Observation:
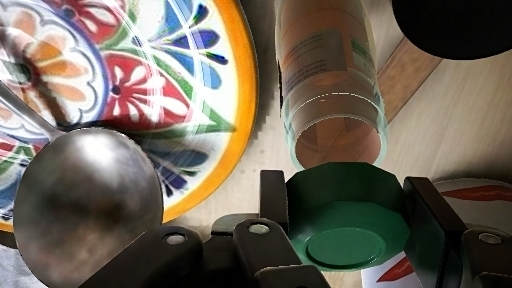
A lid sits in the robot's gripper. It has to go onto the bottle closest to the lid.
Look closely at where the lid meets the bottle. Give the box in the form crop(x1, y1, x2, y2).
crop(220, 48, 460, 288)
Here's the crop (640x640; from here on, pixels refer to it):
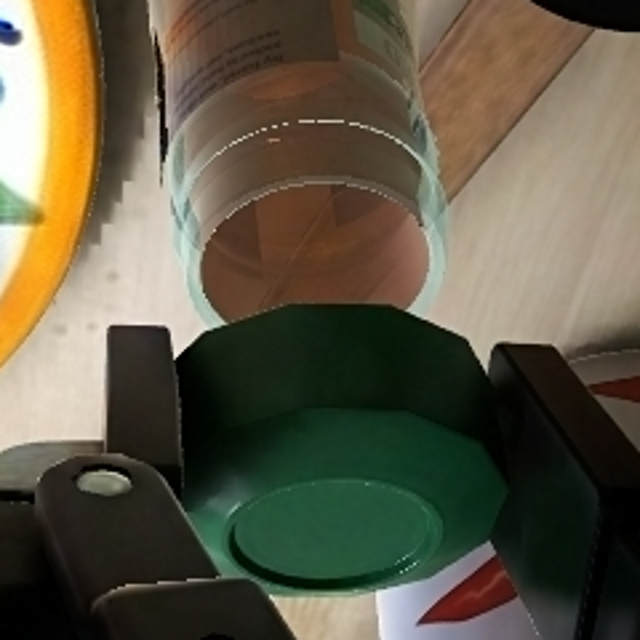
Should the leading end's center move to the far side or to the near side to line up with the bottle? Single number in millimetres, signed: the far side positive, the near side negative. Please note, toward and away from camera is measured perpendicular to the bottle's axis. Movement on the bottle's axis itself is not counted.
1.6
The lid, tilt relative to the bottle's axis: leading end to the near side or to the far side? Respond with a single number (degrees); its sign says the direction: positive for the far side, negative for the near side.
-5
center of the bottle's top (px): (314, 274)
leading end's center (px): (317, 410)
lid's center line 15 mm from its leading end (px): (329, 519)
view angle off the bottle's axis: 43°
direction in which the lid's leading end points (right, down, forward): [0.02, -0.74, 0.67]
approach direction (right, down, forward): [0.03, -0.67, 0.74]
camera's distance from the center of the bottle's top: 18.7 cm
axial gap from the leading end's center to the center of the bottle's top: 25.2 mm
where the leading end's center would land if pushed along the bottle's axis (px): (300, 267)
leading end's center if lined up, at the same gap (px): (333, 417)
